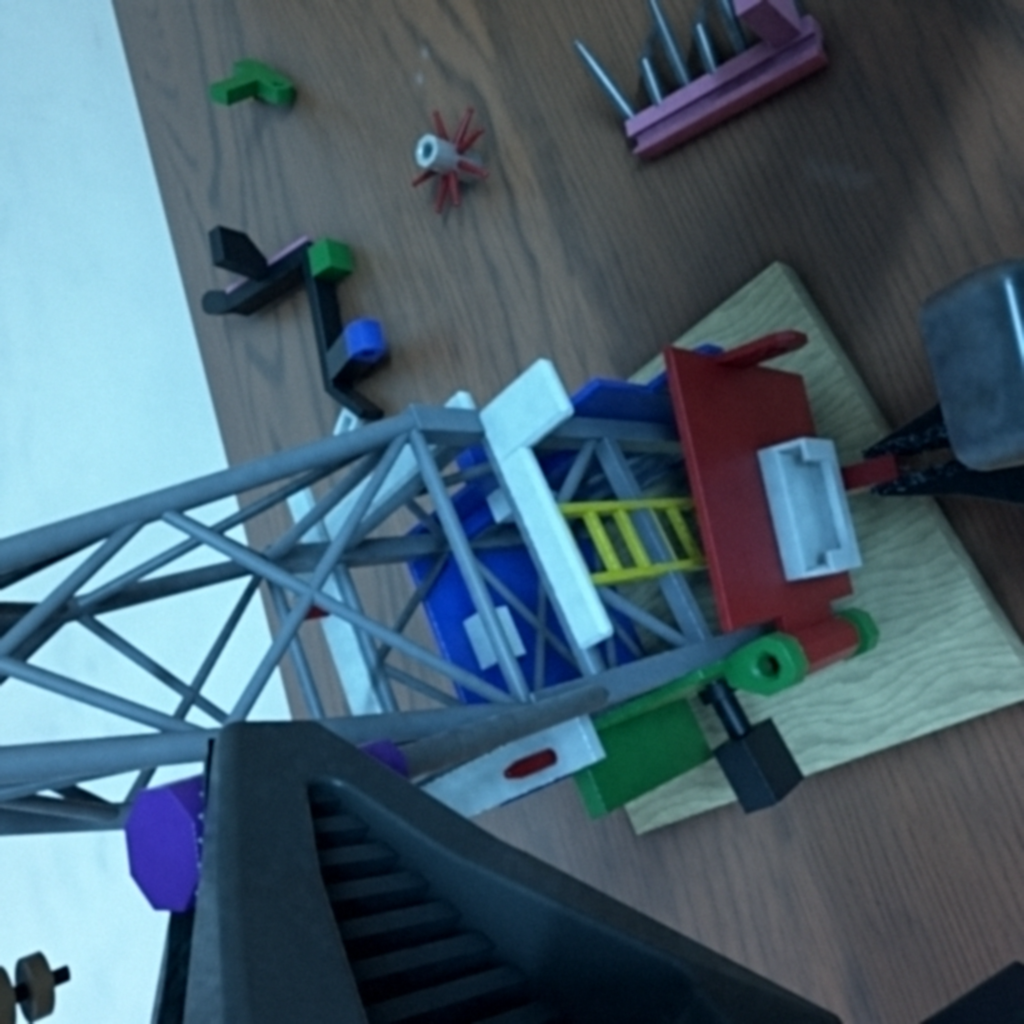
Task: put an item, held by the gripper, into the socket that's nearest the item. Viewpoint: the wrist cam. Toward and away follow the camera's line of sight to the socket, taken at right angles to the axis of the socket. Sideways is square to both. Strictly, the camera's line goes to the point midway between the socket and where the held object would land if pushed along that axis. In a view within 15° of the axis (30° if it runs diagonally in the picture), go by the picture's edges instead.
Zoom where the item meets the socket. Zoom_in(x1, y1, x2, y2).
zoom_in(510, 520, 850, 860)
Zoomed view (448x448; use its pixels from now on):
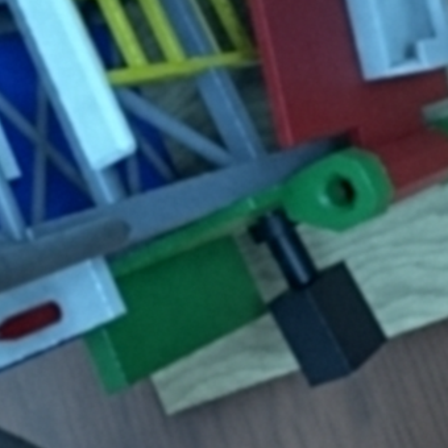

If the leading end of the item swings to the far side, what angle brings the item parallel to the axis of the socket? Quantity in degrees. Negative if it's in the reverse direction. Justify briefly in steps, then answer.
Leading end at (126, 228)
30 mm back along its center line: (42, 257)
If it were straight, that would be at (21, 263)
The difference has a component of 20.6 px to the near side
At about 4.45 px/mm, that's 20.6 / 4.45 = 4.6 mm
Its rear end leans asin(4.6 / 30) = 9° that way, so its leading end points to the far side
Answer: -9

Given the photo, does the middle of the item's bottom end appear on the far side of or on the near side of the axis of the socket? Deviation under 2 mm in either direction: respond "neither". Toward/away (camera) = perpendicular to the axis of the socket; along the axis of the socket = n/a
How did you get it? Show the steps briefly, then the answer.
Leading end at (126, 228), socket at (337, 193)
Gap along the axis ≈ 64.4 mm
Pushed straight in, it lands at (288, 173)
Its miss has a component of 36.6 px to the far side
Scale that way ≈ 3.95 px/mm
Offset = 36.6 / 3.95 = 9.3 mm
Answer: Far side
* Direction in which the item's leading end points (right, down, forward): [0.55, 0.02, 0.83]
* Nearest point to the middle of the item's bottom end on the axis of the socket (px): (179, 255)
